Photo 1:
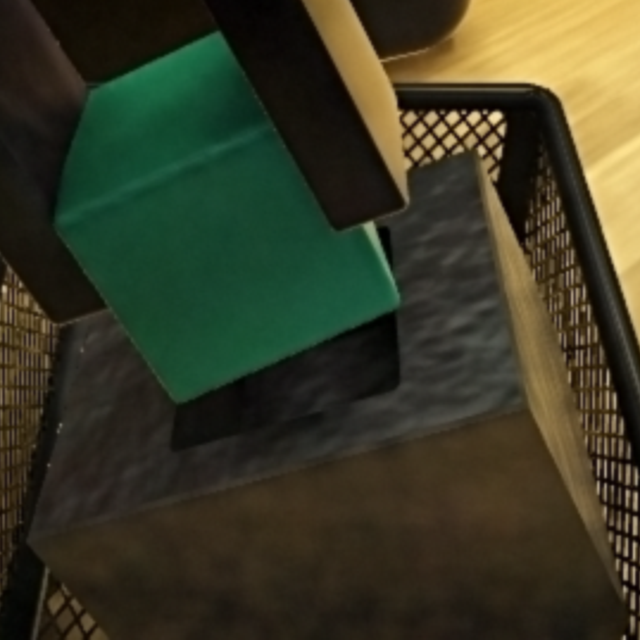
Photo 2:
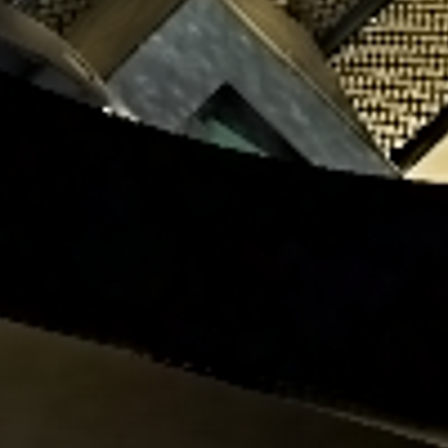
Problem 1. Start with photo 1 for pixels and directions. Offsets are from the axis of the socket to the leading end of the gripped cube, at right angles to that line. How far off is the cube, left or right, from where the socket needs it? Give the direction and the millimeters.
1.7 mm right

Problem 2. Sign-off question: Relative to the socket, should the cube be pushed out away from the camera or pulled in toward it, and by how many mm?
Out away from the camera, 3.5 mm

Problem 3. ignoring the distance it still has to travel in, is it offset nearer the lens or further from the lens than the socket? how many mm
nearer the lens, 3.5 mm

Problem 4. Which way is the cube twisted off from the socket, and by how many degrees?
Counterclockwise, 10.2°

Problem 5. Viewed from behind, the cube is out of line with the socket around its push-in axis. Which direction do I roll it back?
Clockwise

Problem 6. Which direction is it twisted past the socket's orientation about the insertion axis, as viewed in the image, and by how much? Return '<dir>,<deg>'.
counterclockwise,10.2
